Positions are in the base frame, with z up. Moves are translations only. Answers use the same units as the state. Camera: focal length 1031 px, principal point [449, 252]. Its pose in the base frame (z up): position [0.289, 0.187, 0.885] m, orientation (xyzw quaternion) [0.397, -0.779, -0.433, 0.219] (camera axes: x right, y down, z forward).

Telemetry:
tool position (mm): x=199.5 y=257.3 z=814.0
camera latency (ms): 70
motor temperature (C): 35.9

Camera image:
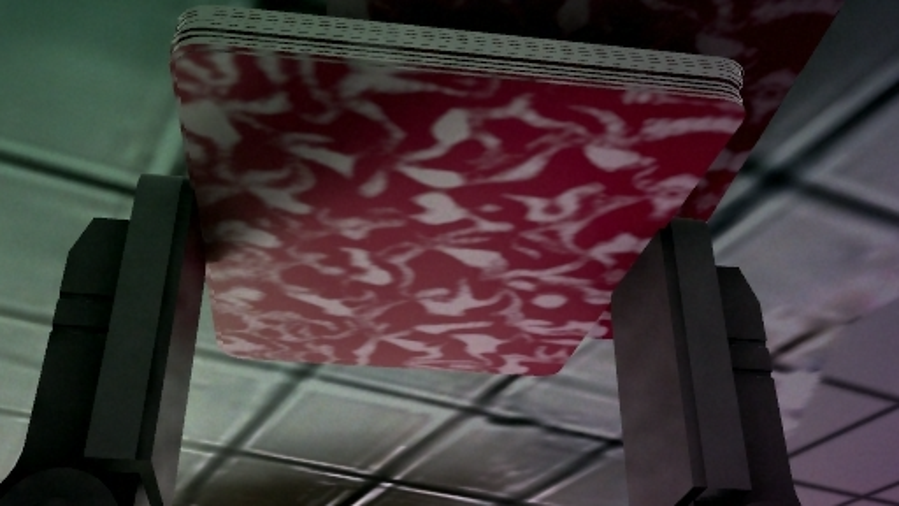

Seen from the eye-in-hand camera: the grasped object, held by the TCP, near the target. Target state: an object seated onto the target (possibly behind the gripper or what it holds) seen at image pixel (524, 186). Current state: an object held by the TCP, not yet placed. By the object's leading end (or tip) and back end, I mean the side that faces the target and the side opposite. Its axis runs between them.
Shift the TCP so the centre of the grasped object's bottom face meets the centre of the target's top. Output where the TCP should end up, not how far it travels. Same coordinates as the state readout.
x=189.9 y=246.3 z=805.8
